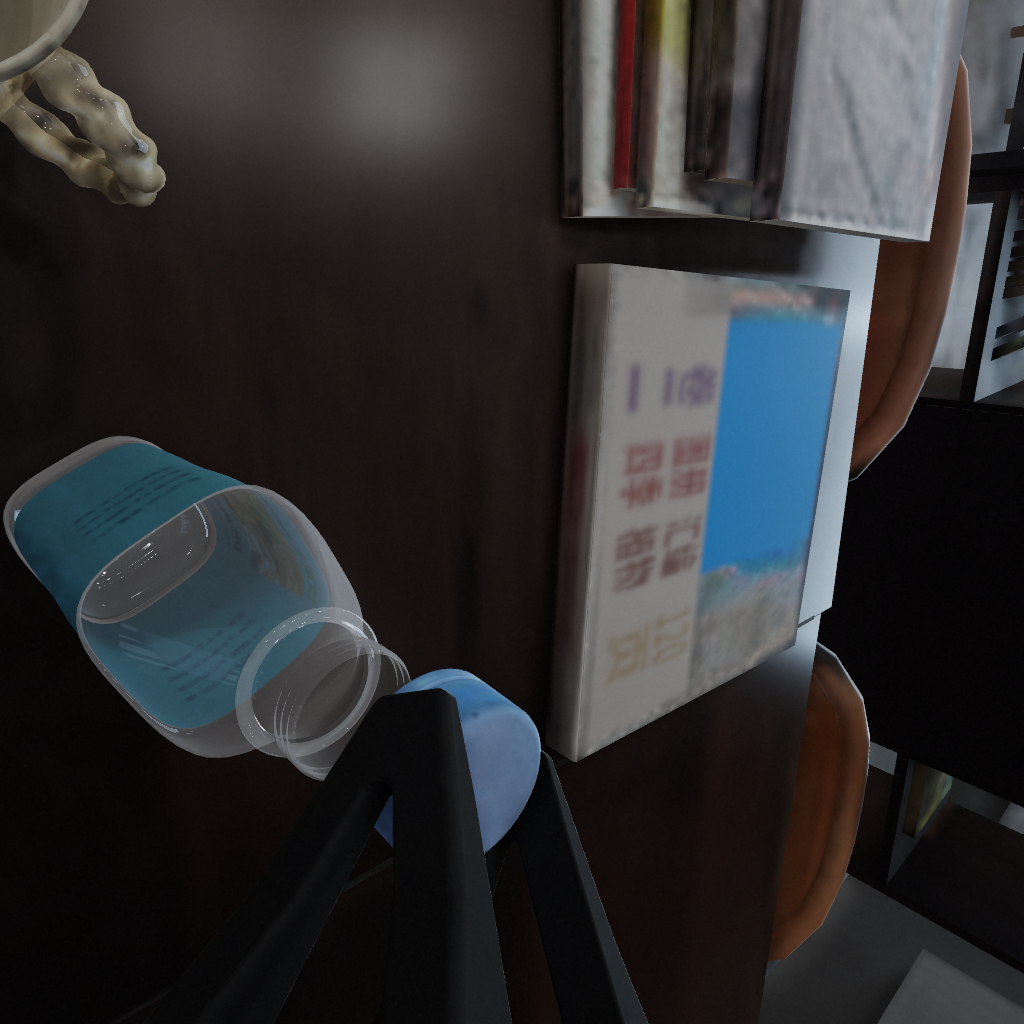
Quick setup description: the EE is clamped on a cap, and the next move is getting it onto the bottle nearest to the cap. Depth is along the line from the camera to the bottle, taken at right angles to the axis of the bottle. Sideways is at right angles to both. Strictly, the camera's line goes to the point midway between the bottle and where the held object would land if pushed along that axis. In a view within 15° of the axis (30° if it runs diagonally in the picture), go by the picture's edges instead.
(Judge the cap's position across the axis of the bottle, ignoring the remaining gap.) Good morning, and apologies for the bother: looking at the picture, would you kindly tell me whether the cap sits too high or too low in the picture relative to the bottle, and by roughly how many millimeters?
Too high, by 3 mm
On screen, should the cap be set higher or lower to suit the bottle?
lower
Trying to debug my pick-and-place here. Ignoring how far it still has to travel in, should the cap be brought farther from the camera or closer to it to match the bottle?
Closer
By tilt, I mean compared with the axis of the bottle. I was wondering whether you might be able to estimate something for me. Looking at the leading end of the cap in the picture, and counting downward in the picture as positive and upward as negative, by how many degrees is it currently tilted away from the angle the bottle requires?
-4°
